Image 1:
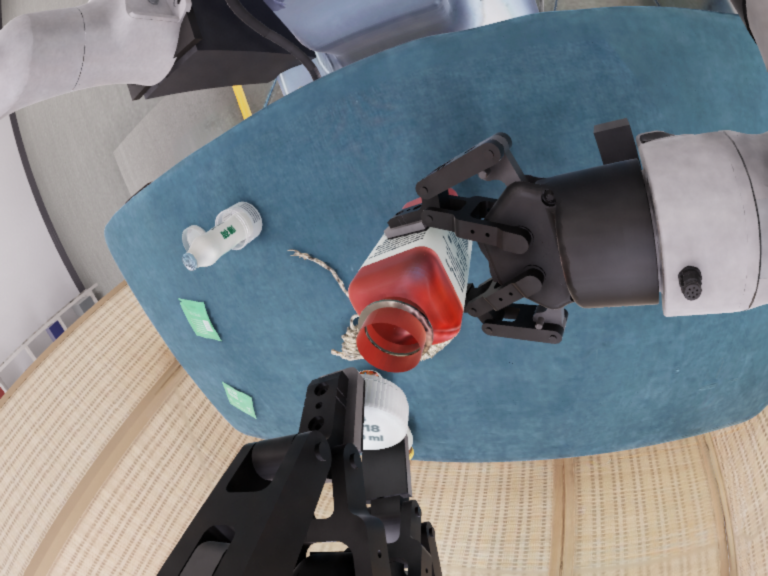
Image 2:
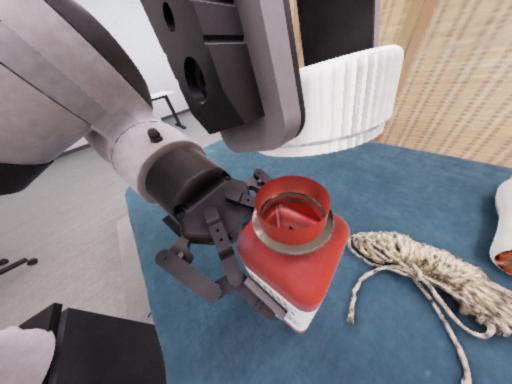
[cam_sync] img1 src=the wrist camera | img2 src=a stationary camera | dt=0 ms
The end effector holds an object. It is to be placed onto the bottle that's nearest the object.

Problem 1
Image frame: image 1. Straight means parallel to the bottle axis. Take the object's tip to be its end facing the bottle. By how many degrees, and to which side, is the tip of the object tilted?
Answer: 11° to the left
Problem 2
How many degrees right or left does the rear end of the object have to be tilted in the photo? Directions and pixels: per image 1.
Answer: 11° left.
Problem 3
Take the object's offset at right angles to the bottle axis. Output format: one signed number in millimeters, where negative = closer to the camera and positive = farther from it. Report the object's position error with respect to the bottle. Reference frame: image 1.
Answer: 7.0
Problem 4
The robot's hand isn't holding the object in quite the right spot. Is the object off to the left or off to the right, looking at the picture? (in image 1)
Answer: It's off to the left.
